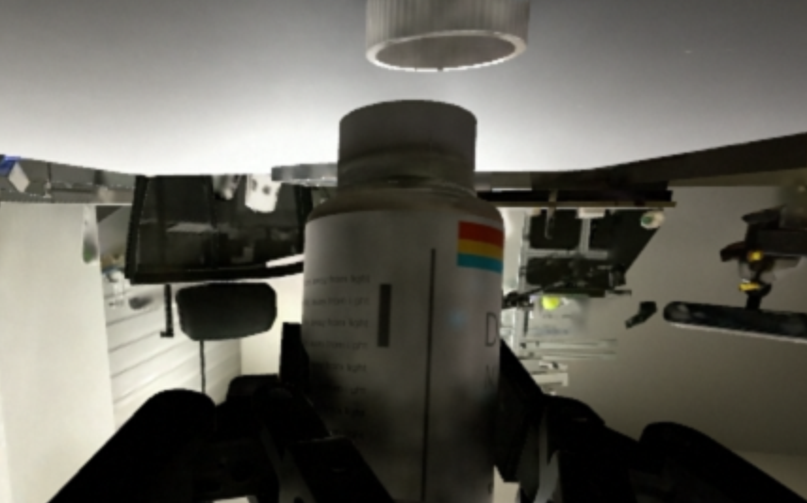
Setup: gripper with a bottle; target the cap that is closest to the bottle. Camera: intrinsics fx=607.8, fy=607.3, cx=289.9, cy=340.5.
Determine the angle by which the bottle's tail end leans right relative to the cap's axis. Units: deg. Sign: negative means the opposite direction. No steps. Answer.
0
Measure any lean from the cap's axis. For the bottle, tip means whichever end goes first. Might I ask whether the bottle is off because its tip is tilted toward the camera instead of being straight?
No
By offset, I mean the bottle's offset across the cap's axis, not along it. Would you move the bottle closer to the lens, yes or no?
No
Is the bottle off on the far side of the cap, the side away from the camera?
No
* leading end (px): (406, 125)
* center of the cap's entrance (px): (443, 53)
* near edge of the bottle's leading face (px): (405, 99)
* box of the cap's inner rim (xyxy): [375, 35, 516, 69]
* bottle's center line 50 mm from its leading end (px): (398, 319)
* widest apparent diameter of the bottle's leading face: 138 px
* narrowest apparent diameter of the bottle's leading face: 47 px
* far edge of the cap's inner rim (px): (441, 69)
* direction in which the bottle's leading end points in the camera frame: [0.04, -1.00, -0.01]
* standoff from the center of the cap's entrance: 17.8 mm
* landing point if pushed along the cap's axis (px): (409, 51)
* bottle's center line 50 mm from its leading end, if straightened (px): (399, 316)
